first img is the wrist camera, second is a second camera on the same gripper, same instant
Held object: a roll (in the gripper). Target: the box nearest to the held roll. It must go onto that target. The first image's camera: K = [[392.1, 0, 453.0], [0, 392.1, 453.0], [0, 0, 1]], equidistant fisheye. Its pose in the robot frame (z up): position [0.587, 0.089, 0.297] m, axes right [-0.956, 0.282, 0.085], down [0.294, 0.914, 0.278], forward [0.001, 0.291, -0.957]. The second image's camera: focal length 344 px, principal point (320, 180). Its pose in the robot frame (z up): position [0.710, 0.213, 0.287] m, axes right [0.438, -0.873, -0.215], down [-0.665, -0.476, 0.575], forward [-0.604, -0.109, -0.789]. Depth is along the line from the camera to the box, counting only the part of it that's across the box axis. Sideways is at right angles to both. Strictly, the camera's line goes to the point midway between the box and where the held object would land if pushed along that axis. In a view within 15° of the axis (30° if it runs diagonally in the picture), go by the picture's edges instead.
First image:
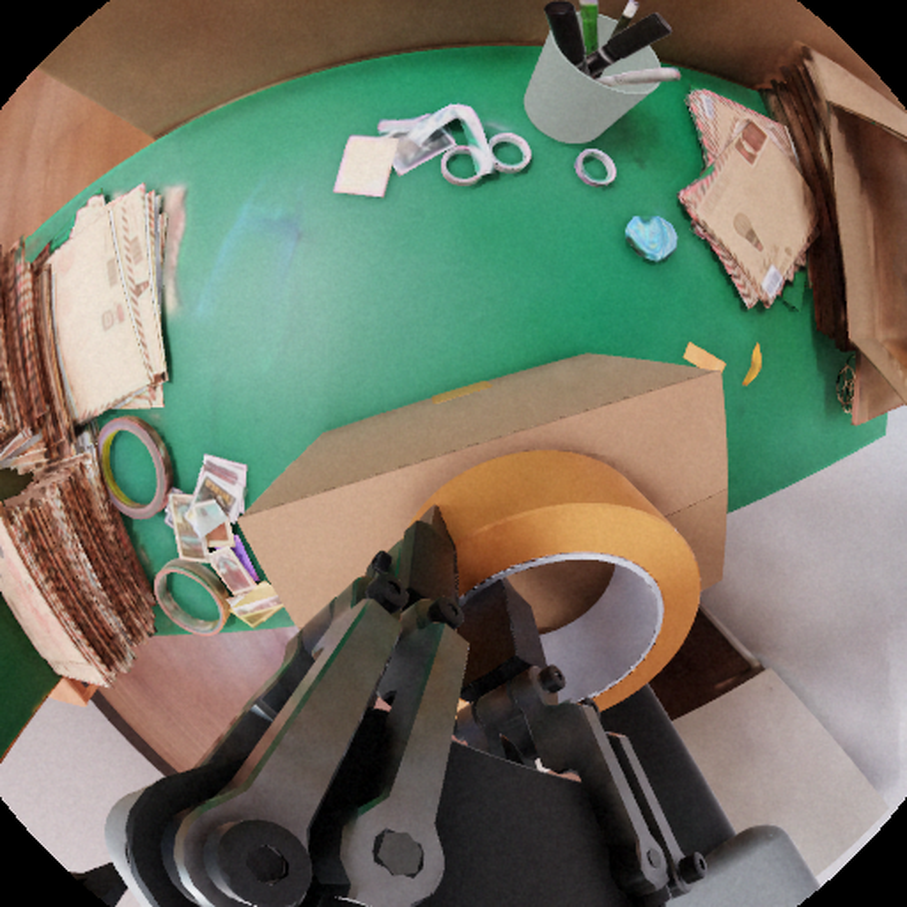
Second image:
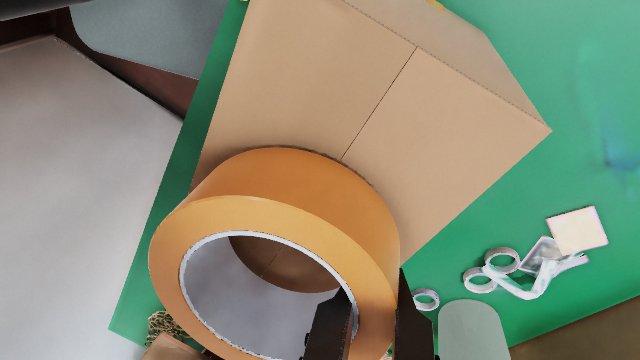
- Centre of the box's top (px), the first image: (526, 569)
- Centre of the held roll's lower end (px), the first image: (531, 575)
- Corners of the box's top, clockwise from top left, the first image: (235, 518), (721, 369), (722, 580), (349, 704)
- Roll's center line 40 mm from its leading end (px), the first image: (551, 645)
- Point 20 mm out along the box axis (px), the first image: (539, 596)
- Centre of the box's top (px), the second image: (293, 228)
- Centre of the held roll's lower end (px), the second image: (293, 241)
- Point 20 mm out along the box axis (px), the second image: (282, 256)
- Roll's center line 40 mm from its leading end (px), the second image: (267, 301)
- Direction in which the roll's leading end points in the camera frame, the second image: [0.22, -0.50, 0.84]
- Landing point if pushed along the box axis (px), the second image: (297, 231)
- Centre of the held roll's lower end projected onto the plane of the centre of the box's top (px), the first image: (526, 565)

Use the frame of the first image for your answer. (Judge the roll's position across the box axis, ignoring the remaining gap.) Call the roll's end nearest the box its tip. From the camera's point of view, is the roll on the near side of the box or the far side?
The near side.

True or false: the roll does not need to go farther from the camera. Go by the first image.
False

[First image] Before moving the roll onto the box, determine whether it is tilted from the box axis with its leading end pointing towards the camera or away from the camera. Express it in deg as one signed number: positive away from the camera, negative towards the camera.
-2

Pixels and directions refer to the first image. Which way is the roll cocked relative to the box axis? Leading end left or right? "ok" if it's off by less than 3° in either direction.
Right

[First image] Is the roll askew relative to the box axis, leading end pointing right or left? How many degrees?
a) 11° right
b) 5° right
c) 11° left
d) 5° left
b
